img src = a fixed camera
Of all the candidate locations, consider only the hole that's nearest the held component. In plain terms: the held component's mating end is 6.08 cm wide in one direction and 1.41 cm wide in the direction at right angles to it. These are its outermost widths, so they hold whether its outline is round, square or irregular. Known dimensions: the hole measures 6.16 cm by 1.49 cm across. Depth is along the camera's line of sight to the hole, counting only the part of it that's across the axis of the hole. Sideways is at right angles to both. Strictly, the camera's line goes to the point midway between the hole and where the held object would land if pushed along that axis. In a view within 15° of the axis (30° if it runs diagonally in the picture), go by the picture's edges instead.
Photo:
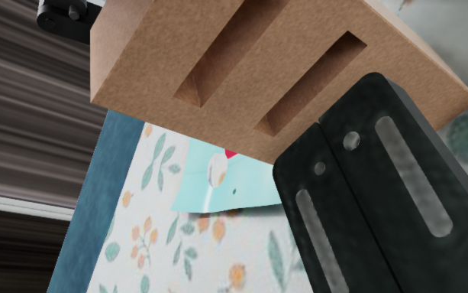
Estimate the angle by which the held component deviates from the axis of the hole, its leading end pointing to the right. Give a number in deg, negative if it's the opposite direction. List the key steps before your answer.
Leading end at (327, 125)
50 mm back along its center line: (382, 232)
If it were straight, that would be at (384, 231)
The difference has a component of 1.8 px to the left
At about 3.12 px/mm, that's 1.8 / 3.12 = 0.6 mm
Its rear end leans asin(0.6 / 50) = 1° that way, so its leading end points to the right
Final answer: 1
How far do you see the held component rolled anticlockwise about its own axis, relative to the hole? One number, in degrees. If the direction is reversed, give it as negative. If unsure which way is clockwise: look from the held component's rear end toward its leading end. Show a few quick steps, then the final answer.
Across its leading end, its midline runs from (283, 165) to (380, 76)
Matched to the hole, that would run from (282, 165) to (381, 77)
So it's rolled about 1° anticlockwise
Final answer: 1
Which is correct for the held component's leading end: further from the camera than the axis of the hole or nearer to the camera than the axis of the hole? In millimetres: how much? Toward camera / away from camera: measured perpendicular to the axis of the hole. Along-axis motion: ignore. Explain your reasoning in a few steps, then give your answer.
Leading end at (327, 125), hole at (306, 89)
Gap along the axis ≈ 25.7 mm
Pushed straight in, it lands at (306, 84)
Its miss has a component of 4.1 px nearer to the camera
Scale that way ≈ 1.53 px/mm
Offset = 4.1 / 1.53 = 2.7 mm
Final answer: 2.7 mm nearer
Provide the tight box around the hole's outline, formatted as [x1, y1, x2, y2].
[252, 29, 367, 137]
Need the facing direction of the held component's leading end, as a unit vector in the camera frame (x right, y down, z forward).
[-0.23, -0.75, 0.62]
